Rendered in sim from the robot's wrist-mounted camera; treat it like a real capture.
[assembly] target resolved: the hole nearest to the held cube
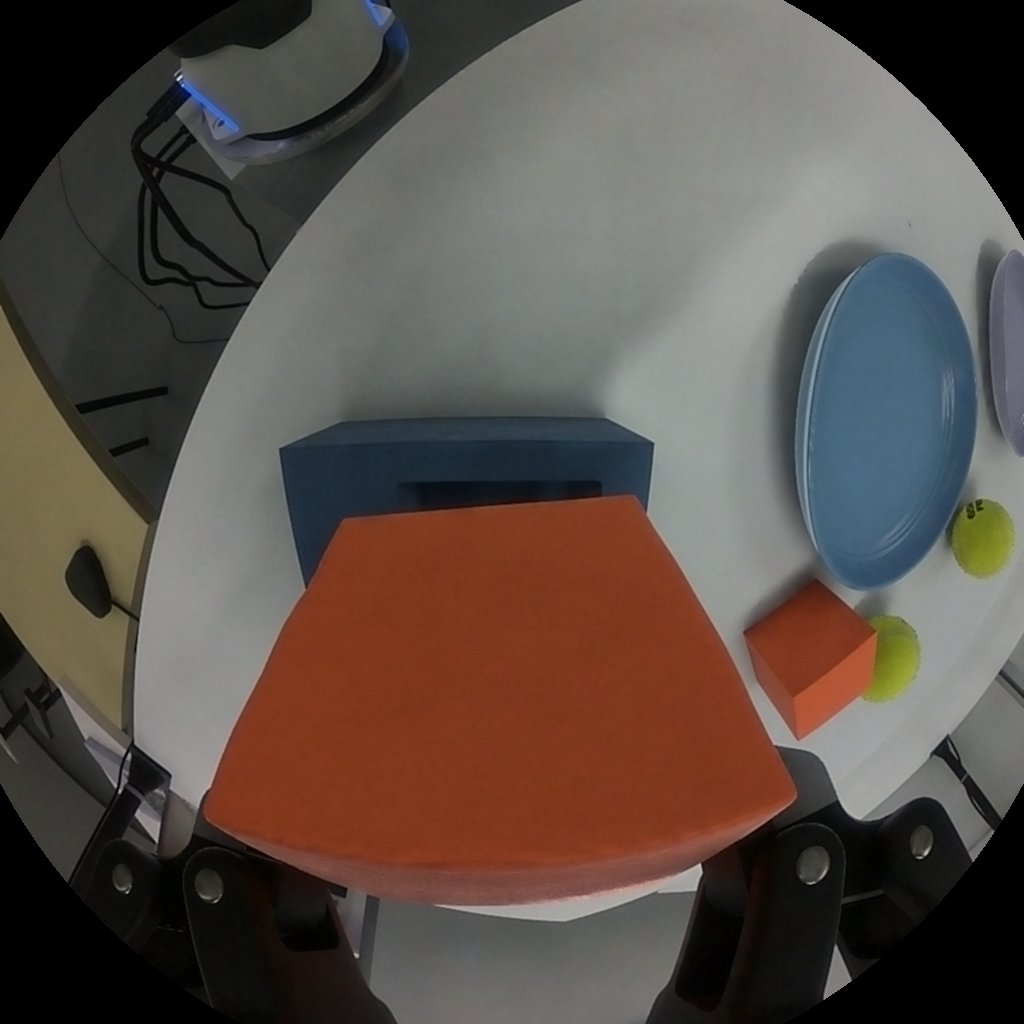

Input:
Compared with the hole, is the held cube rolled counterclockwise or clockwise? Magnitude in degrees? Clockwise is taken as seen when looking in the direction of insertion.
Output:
Counterclockwise, 4.7°
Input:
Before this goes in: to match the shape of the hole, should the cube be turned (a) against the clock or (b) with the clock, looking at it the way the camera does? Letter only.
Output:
b
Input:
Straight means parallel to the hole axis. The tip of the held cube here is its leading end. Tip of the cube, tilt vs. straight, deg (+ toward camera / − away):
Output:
9.5°
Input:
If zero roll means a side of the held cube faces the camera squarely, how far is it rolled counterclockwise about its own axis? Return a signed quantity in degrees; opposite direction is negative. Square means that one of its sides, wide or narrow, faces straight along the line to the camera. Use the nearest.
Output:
4.1
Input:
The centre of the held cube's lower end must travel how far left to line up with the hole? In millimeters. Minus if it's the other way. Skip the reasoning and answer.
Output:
-0.4
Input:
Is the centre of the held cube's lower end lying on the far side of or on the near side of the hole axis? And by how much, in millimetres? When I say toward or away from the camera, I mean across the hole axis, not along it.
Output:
Near side, 7.3 mm
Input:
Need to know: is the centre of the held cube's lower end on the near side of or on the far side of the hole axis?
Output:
Near side
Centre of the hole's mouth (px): [500, 577]
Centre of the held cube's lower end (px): [499, 618]
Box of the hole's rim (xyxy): [396, 480, 602, 652]
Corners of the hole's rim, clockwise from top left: [396, 482], [602, 480], [584, 650], [417, 652]
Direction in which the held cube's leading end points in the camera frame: [-0.04, -0.50, 0.86]
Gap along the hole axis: 32.1 mm
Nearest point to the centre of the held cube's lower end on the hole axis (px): [502, 642]
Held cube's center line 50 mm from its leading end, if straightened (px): [504, 813]
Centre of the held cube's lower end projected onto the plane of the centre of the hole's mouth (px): [498, 557]
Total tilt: 9.6°
